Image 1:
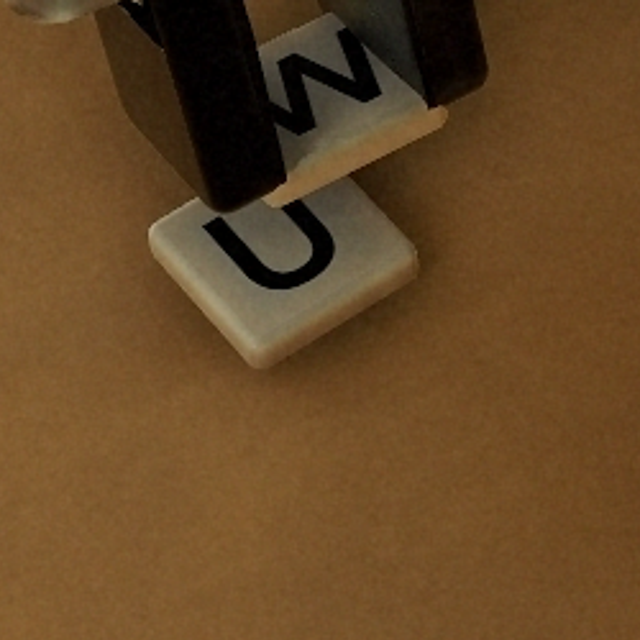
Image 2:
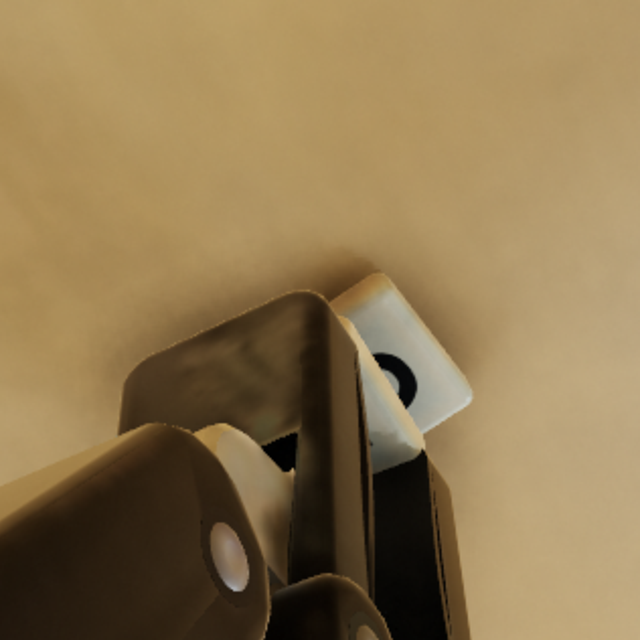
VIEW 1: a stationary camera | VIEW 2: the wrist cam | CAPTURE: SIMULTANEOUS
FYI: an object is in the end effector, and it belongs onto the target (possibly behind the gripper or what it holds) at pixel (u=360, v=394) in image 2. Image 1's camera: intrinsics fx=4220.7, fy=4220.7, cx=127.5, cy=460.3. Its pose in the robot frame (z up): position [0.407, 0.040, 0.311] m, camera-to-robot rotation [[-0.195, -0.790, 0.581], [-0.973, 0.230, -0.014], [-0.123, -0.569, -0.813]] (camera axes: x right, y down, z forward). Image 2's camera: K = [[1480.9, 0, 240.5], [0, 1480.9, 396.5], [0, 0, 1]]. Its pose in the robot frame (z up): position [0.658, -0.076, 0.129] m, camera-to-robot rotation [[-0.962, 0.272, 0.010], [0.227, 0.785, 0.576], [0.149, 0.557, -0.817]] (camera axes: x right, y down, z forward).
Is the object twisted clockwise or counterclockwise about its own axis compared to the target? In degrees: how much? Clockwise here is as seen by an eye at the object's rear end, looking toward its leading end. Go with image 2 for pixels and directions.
5.7° clockwise
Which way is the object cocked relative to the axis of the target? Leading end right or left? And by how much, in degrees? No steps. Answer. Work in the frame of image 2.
13.9° right
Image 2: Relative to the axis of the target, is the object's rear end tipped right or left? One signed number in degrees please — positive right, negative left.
-13.9
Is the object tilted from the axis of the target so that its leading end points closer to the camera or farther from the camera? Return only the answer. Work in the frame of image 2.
Closer
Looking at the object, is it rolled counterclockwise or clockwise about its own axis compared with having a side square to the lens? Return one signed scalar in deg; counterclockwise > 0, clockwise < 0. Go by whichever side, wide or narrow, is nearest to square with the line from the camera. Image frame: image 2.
29.5
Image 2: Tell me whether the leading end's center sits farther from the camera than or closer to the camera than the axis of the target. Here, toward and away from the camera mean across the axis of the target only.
Closer
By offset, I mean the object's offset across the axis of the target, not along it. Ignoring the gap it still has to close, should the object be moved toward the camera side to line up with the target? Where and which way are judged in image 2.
No
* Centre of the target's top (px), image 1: (280, 237)
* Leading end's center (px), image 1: (318, 121)
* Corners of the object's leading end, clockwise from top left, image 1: (185, 117), (361, 30), (455, 125), (273, 216)
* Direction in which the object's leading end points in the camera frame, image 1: [0.24, 0.72, 0.65]
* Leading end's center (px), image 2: (301, 407)
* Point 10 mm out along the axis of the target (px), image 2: (382, 450)
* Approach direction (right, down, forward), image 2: [-0.15, -0.56, 0.82]
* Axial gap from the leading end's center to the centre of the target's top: 7.2 mm
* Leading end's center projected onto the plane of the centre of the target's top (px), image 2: (288, 368)
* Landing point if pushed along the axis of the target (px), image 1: (325, 170)
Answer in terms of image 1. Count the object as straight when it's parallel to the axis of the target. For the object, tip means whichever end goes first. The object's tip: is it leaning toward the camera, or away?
toward
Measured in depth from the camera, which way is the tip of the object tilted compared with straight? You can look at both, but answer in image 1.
Toward the camera
